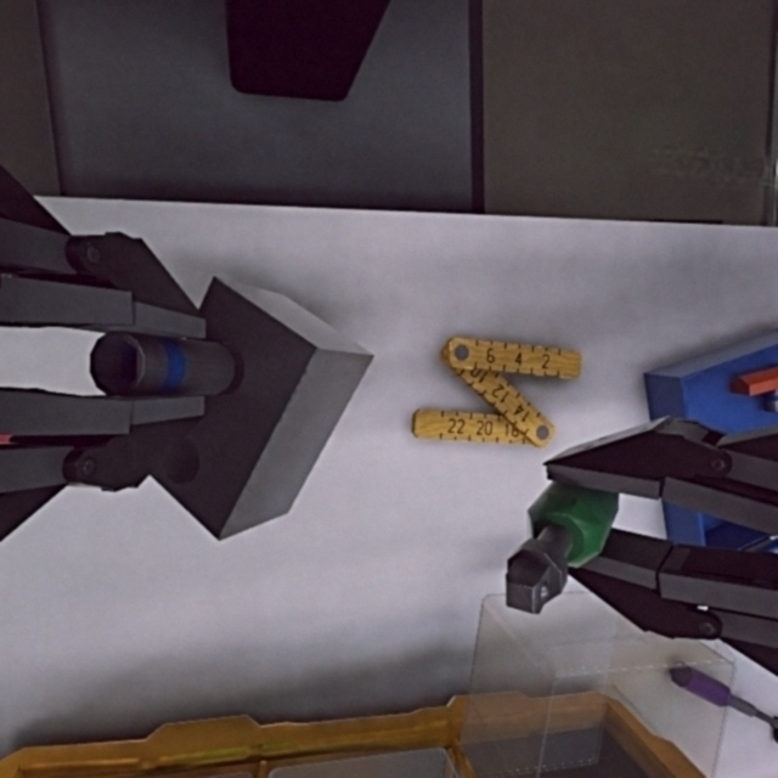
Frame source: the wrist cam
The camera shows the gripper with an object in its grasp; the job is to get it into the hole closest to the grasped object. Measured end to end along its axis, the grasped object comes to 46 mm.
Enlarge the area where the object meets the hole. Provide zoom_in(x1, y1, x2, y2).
zoom_in(40, 240, 260, 460)
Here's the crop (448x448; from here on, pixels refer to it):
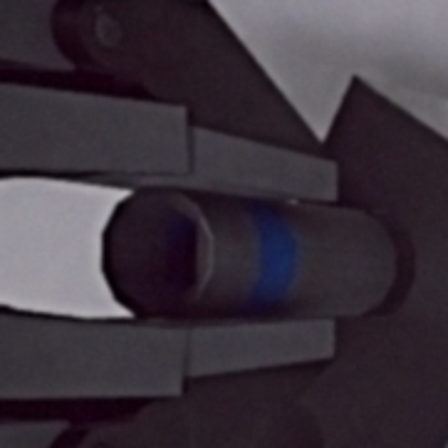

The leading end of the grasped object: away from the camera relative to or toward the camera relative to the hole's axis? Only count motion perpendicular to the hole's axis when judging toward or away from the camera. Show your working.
Leading end at (350, 262), hole at (373, 264)
Gap along the axis ≈ 3.2 mm
Pushed straight in, it lands at (362, 263)
Its miss has a component of 10.4 px away from the camera
Scale that way ≈ 4.16 px/mm
Offset = 10.4 / 4.16 = 2.5 mm
Final answer: Away

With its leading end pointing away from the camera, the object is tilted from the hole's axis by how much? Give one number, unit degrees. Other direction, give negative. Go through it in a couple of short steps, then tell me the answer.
If it were straight, the object would be seen about 43° from end-on
It's seen about 34° from end-on
Its back end leans 43 - 34 = 9° toward the camera, so its leading end points away from the camera
Final answer: 9

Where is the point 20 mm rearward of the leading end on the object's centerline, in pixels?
(278, 259)

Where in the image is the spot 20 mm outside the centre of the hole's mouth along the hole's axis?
(288, 261)

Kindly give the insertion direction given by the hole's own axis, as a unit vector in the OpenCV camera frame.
[0.40, -0.01, 0.92]

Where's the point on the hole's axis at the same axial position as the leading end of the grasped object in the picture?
(360, 263)
